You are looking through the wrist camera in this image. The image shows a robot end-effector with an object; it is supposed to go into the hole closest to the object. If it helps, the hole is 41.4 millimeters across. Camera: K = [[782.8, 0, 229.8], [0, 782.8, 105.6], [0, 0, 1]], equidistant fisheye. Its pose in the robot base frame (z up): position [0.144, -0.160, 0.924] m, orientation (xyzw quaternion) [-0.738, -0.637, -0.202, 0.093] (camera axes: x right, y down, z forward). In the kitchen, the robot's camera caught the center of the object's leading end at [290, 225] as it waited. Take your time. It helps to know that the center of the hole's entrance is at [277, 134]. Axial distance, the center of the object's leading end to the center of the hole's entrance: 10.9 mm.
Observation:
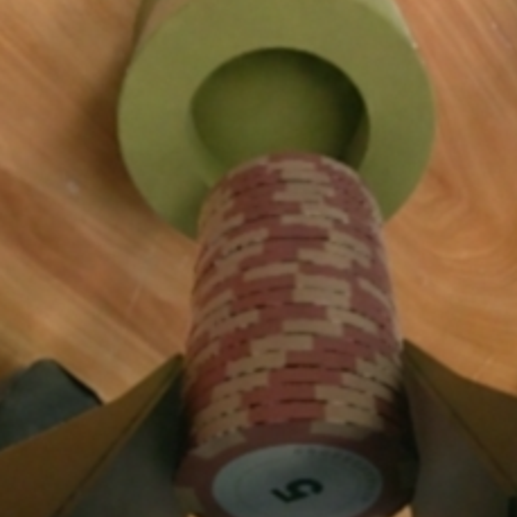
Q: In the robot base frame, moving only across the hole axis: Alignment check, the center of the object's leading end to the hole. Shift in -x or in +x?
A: -x
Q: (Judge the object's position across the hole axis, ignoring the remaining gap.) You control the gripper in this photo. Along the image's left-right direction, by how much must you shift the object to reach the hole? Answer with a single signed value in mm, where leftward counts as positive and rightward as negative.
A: +2 mm
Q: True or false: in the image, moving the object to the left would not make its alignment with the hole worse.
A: True
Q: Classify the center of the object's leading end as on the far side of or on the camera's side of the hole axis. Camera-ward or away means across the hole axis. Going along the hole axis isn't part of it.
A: far side
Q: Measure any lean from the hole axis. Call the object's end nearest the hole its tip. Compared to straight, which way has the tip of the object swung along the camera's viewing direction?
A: Toward the camera
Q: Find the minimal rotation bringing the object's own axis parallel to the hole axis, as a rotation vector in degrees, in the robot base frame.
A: [0, -4, -2]
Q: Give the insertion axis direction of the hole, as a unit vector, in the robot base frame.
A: [-0.27, 0.47, -0.84]
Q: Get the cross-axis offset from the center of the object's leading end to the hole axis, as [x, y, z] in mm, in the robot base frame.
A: [-16.3, -3.1, 3.4]
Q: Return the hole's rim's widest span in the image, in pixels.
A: 186
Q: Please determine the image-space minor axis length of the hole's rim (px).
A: 165
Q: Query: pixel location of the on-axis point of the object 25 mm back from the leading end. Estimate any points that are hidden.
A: [292, 307]
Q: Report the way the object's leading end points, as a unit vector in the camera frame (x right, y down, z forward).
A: [0.04, -0.52, 0.86]
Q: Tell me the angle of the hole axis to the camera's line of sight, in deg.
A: 28
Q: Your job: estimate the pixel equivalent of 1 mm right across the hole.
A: 4.6
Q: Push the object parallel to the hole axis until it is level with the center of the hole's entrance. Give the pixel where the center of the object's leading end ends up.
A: [289, 198]
